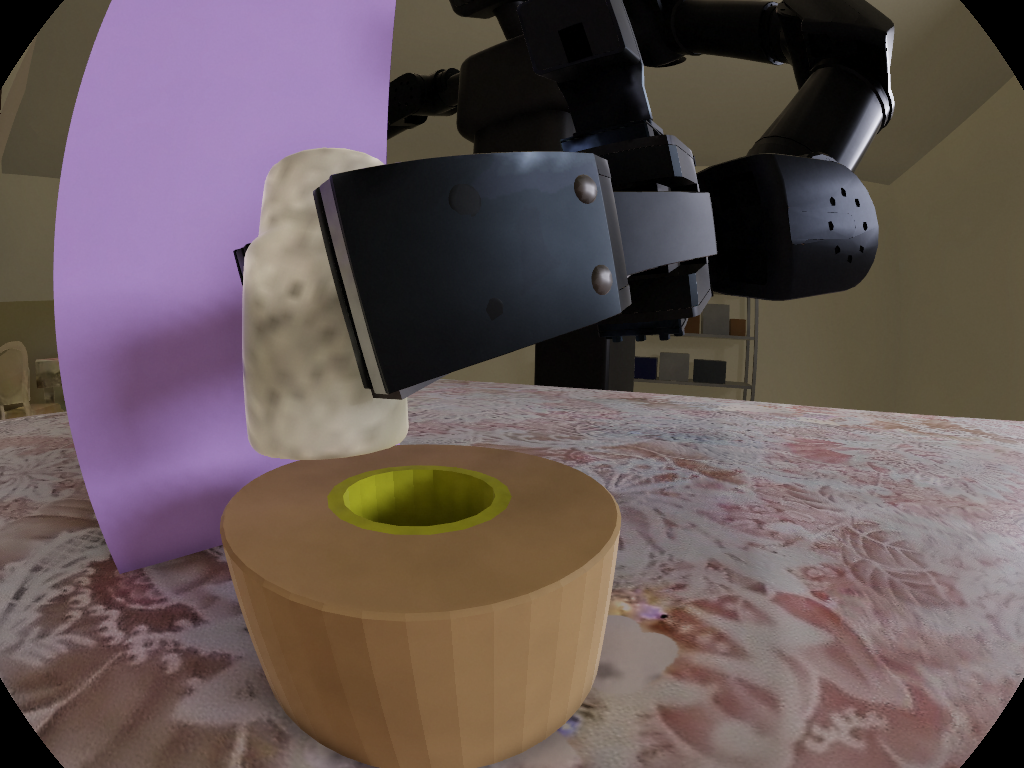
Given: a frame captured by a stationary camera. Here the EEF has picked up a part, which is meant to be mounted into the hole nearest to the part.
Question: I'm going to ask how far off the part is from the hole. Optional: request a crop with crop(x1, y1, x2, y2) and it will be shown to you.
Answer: crop(0, 0, 630, 630)
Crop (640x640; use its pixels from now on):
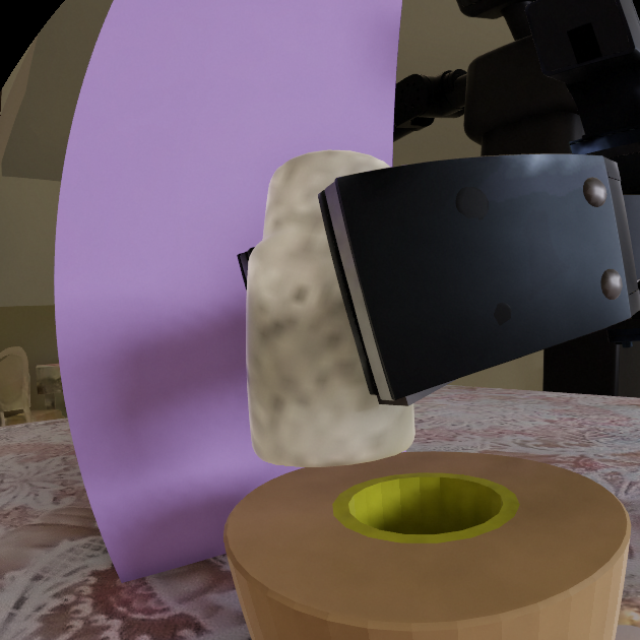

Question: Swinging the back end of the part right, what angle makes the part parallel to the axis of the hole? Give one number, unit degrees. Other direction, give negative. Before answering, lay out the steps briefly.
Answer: Leading end at [334, 450]
30 mm back along its center line: [329, 257]
If it were straight, that would be at [334, 254]
The difference has a component of 5.9 px left
At about 6.26 px/mm, that's 5.9 / 6.26 = 0.9 mm
Its back end leans asin(0.9 / 30) = 2° that way, so its leading end points right
=> 2

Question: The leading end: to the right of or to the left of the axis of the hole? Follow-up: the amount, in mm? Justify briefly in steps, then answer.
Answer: Leading end at [334, 450], hole at [425, 500]
Gap along the axis ≈ 13.2 mm
Pushed straight in, it lands at [342, 528]
Its miss has a component of 85.3 px left
Scale that way ≈ 5.57 px/mm
Offset = 85.3 / 5.57 = 15.3 mm
=> left, 15.3 mm

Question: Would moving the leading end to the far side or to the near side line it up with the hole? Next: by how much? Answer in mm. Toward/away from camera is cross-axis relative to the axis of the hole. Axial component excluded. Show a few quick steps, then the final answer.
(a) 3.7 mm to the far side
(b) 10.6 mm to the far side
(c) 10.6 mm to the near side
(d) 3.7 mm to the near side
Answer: Leading end at [334, 450], hole at [425, 500]
Gap along the axis ≈ 13.2 mm
Pushed straight in, it lands at [342, 528]
Its miss has a component of 23.3 px to the near side
Scale that way ≈ 2.2 px/mm
Offset = 23.3 / 2.2 = 10.6 mm
=> b

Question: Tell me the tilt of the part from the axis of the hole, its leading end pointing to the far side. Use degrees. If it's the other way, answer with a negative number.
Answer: -3

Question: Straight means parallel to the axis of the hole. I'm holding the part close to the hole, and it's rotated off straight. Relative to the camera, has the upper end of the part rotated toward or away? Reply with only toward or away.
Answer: away
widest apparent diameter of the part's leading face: 159 px
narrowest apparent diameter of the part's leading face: 31 px
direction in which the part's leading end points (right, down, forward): [0.03, 1.00, 0.06]
